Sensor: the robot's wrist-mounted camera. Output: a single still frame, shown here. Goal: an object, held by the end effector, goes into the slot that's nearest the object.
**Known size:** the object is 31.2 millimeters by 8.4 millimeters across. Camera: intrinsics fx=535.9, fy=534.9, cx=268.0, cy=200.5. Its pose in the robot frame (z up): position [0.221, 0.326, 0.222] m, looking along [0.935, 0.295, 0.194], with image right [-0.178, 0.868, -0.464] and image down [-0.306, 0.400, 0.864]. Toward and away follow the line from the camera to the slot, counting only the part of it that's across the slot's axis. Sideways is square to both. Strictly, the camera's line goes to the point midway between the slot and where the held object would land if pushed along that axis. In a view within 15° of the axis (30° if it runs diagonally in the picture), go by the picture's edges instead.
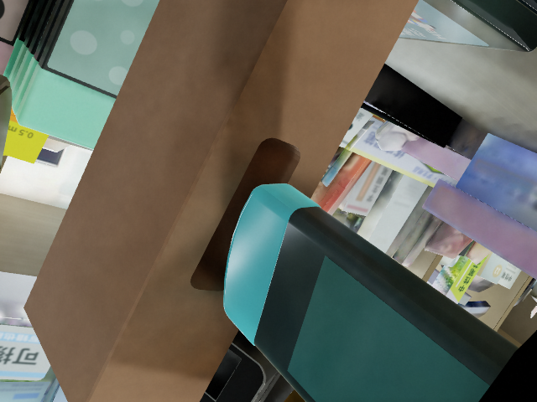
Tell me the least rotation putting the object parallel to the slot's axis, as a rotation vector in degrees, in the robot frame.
[0, 1, -1]
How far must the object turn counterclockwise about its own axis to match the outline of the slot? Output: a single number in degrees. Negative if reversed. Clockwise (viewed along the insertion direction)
-16
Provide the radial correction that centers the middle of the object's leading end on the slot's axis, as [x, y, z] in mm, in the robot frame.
[-0.8, -1.5, -4.5]
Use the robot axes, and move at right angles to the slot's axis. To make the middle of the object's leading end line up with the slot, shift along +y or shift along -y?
-y
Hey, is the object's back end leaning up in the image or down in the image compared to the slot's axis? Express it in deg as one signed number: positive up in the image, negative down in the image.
0
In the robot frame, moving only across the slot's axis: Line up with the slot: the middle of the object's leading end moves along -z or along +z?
-z
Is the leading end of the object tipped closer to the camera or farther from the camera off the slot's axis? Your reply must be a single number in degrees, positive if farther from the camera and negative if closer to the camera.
1
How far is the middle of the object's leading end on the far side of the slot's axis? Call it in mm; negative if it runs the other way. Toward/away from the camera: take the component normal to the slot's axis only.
3.2
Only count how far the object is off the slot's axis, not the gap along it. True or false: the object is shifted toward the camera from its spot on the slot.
False
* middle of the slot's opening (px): [245, 218]
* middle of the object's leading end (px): [243, 240]
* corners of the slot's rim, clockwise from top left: [264, 133], [305, 150], [229, 292], [185, 288]
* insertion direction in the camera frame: [-0.58, -0.46, 0.67]
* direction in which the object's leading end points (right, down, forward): [-0.58, -0.45, 0.68]
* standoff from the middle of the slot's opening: 0.7 mm
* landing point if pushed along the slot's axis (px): [241, 238]
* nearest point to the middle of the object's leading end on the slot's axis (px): [247, 220]
